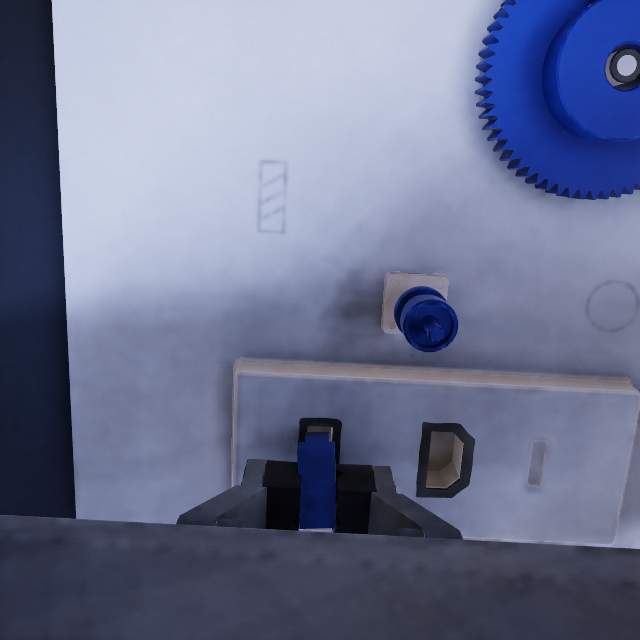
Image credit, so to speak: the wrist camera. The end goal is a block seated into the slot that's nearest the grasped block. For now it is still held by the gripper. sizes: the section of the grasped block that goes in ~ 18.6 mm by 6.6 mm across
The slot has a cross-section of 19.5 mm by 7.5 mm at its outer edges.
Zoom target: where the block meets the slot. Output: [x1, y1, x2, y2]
[240, 370, 410, 540]
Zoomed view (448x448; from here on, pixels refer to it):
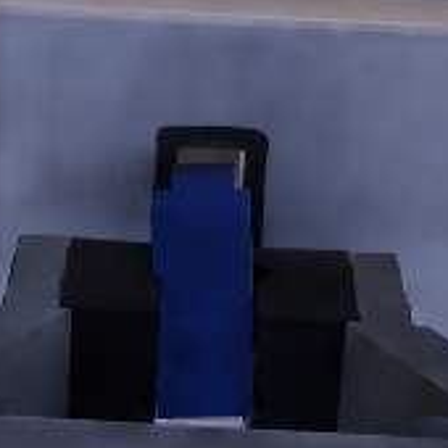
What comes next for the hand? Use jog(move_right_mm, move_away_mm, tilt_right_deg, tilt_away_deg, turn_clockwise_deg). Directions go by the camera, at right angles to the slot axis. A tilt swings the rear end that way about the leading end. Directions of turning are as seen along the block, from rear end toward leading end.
jog(0.2, 0.7, 0, -1, 5)
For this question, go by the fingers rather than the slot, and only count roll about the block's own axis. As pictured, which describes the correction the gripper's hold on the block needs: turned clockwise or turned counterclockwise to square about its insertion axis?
It needs to be turned clockwise.
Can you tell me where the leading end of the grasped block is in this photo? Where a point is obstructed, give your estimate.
[205, 241]
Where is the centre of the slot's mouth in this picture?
[207, 229]
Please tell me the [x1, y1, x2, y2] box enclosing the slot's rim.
[169, 146, 245, 310]
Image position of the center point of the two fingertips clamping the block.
[203, 301]
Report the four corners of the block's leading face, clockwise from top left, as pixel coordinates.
[172, 163], [233, 161], [237, 316], [178, 318]
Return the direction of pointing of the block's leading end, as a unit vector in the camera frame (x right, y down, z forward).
[0.00, -0.25, 0.97]
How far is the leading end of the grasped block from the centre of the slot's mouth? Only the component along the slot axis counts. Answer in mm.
4.3 mm
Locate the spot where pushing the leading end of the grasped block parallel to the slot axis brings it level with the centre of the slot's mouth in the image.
[205, 223]
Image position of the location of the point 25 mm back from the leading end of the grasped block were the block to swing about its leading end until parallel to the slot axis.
[204, 365]
